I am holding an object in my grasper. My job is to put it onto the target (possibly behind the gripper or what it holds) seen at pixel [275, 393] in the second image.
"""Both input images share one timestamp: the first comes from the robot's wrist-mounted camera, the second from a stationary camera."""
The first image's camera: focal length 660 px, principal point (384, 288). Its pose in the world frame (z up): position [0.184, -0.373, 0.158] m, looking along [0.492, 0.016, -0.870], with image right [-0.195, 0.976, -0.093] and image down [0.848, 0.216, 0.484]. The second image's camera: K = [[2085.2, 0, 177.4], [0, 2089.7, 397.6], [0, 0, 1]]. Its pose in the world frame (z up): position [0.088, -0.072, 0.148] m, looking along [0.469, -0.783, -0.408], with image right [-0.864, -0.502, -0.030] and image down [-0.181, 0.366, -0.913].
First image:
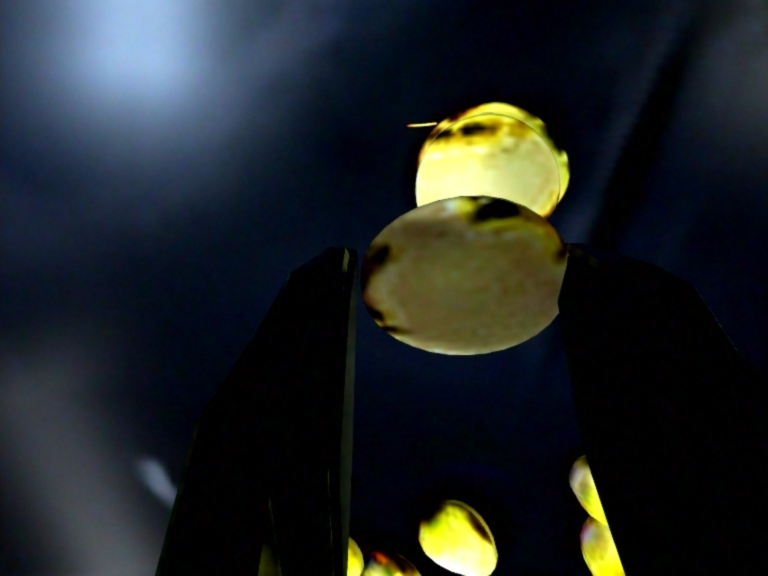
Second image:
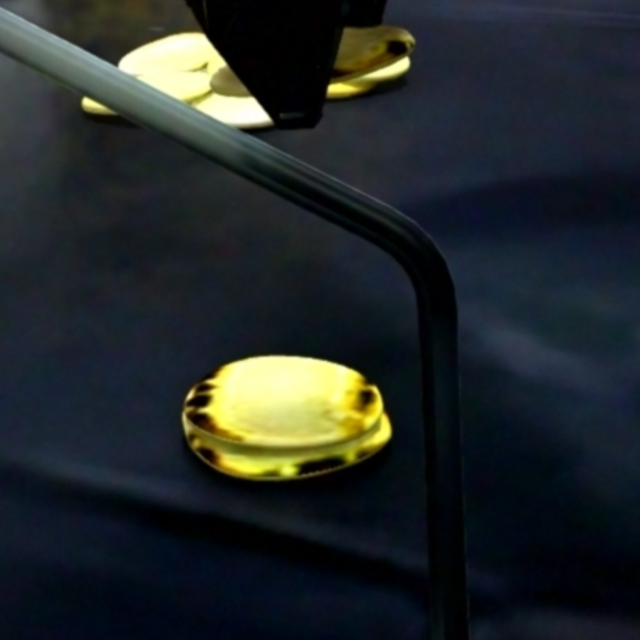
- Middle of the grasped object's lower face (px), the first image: (466, 276)
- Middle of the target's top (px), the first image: (486, 191)
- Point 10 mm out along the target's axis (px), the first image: (488, 206)
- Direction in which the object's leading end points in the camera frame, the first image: [0.09, -0.65, 0.75]
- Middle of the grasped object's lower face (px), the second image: (313, 72)
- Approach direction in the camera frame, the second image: [0.03, 0.91, 0.41]
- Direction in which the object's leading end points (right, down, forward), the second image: [0.22, 0.91, 0.34]
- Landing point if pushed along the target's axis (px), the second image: (314, 382)
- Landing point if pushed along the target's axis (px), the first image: (462, 170)

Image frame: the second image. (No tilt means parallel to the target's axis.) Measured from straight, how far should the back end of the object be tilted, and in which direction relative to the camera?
3°, toward the camera

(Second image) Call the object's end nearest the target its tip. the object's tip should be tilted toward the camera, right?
no

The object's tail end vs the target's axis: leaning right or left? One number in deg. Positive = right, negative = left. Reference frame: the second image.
-11

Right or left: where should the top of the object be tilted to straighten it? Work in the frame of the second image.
right

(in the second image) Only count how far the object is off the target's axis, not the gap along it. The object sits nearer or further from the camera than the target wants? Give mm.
Further, 4 mm.

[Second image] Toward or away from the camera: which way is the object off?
Away from the camera
